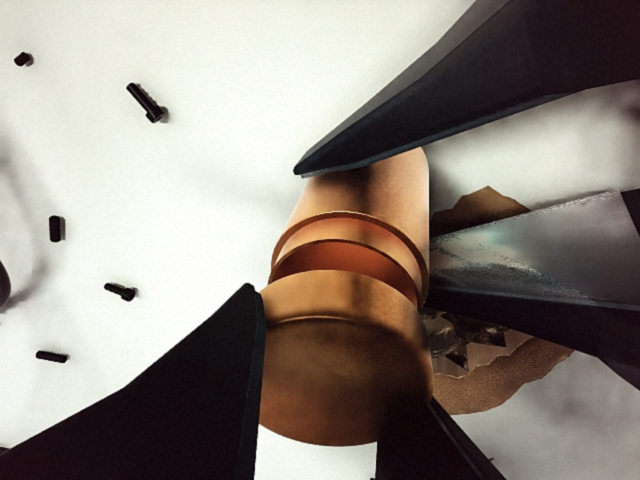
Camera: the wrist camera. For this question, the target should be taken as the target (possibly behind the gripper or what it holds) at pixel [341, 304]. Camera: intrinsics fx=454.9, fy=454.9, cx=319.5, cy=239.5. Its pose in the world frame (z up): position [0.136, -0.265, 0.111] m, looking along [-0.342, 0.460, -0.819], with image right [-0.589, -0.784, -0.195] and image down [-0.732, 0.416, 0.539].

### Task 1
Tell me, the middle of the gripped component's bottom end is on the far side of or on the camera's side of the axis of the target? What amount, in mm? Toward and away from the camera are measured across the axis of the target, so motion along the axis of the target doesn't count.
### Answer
0 mm

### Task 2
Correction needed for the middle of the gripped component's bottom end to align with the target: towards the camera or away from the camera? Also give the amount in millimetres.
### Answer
0 mm

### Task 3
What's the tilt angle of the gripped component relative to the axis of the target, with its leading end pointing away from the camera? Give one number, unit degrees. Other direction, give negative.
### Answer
0

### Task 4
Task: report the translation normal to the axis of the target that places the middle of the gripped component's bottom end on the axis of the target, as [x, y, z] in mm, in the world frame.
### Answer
[0.1, -0.3, 0.0]

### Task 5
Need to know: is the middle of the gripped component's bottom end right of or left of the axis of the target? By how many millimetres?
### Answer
0 mm

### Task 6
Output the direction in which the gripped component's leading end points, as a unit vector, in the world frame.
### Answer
[0.09, 0.08, -0.99]

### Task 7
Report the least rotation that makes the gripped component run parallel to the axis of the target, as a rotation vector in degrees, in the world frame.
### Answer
[-5, 5, 0]

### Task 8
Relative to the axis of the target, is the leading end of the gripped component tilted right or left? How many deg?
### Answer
left, 7°

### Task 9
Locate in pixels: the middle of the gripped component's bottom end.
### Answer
(331,342)

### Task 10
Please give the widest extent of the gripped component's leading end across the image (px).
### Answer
188 px

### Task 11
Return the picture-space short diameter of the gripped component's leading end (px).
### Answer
130 px

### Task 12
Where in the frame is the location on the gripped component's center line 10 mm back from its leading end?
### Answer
(328,389)

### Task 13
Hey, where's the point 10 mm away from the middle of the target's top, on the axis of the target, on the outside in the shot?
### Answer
(332,341)

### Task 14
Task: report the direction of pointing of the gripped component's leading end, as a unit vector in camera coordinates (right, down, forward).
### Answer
[0.08, -0.57, 0.82]

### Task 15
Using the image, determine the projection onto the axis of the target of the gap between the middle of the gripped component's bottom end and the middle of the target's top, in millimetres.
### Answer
10 mm

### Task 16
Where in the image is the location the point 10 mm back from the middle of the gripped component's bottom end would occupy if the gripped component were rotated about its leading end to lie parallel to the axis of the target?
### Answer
(321,387)

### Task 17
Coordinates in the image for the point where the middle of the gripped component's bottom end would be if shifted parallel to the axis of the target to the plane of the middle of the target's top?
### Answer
(340,305)
